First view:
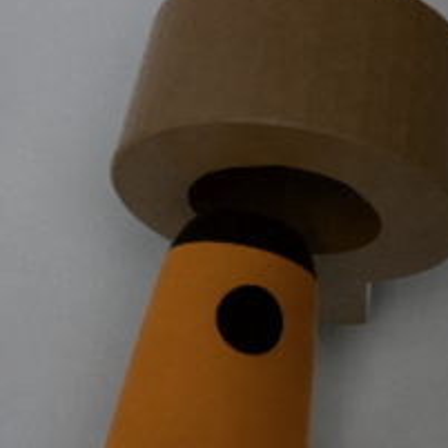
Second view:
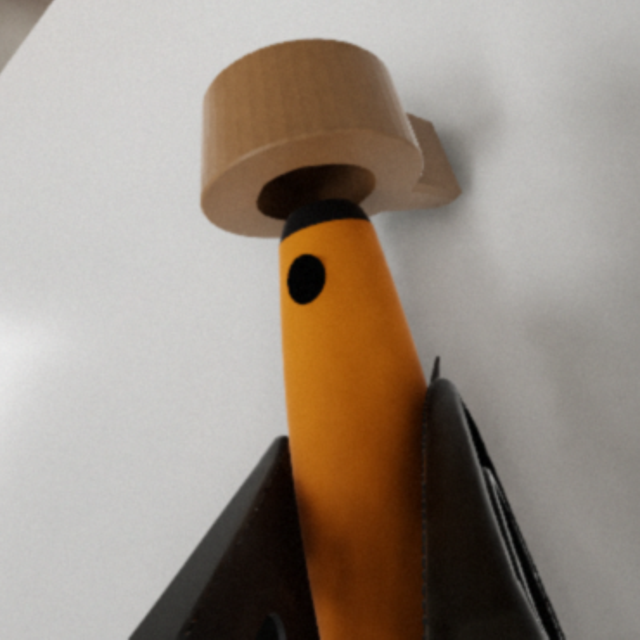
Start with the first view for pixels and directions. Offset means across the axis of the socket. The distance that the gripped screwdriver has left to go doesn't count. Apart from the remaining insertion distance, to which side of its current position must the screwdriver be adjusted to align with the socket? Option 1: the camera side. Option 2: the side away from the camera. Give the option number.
1
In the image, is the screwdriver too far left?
Yes
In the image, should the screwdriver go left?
No
